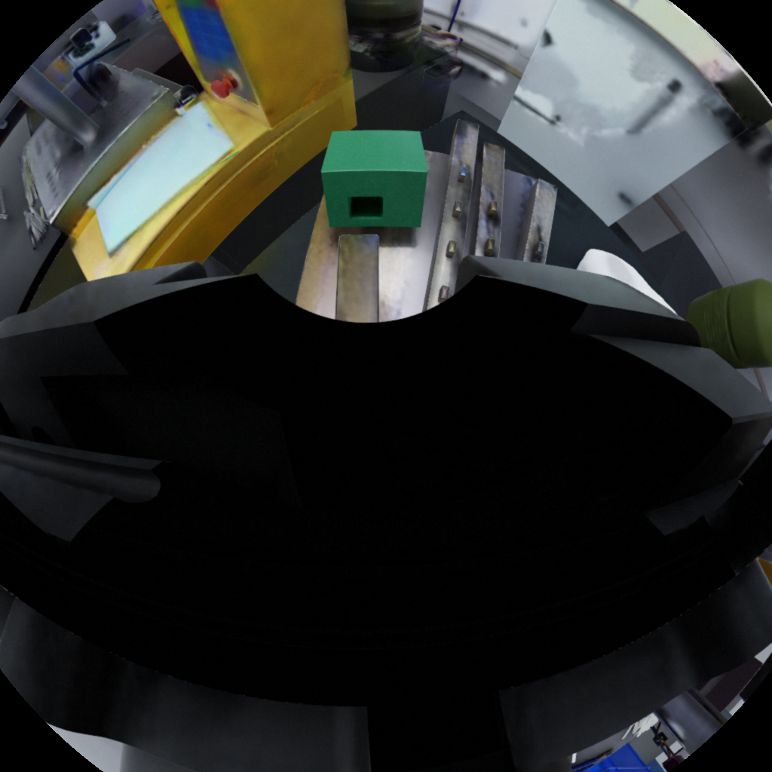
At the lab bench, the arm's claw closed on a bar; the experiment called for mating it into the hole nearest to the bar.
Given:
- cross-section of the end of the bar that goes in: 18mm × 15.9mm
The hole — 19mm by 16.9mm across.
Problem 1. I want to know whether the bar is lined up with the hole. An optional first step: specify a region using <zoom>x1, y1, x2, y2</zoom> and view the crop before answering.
<zoom>250, 170, 460, 380</zoom>
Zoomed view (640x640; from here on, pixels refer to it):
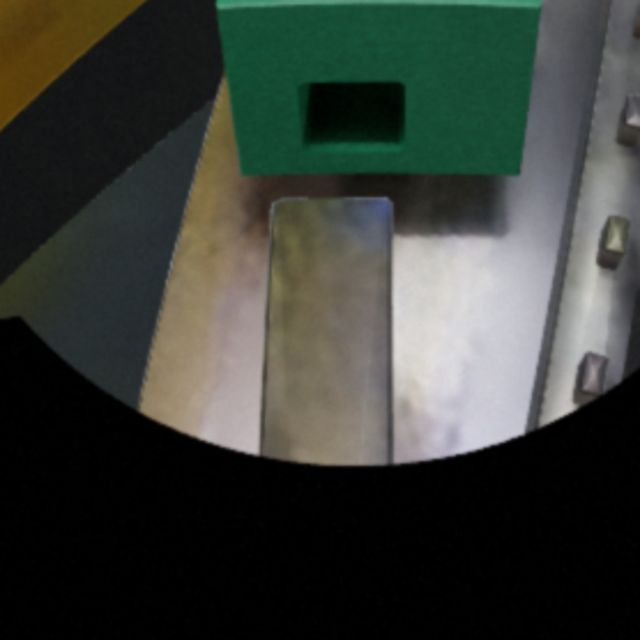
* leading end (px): (334, 223)
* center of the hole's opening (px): (352, 118)
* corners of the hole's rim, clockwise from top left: (296, 83), (405, 81), (404, 152), (302, 153)
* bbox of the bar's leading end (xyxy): [271, 193, 392, 252]
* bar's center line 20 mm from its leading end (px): (331, 333)
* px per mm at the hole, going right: 5.5
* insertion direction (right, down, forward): [0.00, -0.93, 0.37]
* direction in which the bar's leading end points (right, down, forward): [-0.01, -0.98, 0.18]
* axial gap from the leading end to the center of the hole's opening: 34.8 mm
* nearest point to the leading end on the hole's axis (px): (344, 247)
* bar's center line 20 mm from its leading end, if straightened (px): (328, 317)
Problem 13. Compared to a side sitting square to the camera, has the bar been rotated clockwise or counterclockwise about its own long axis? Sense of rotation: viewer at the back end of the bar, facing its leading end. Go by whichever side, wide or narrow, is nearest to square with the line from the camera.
counterclockwise
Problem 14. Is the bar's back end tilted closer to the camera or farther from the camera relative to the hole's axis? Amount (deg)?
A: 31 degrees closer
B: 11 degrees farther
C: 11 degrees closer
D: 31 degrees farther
B
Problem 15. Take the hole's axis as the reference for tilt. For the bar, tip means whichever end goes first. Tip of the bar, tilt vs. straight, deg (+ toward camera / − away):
11°
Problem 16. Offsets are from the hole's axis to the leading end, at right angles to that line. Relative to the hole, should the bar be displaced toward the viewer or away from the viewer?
Away from the viewer
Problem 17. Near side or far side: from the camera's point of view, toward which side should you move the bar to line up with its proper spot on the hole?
Far side
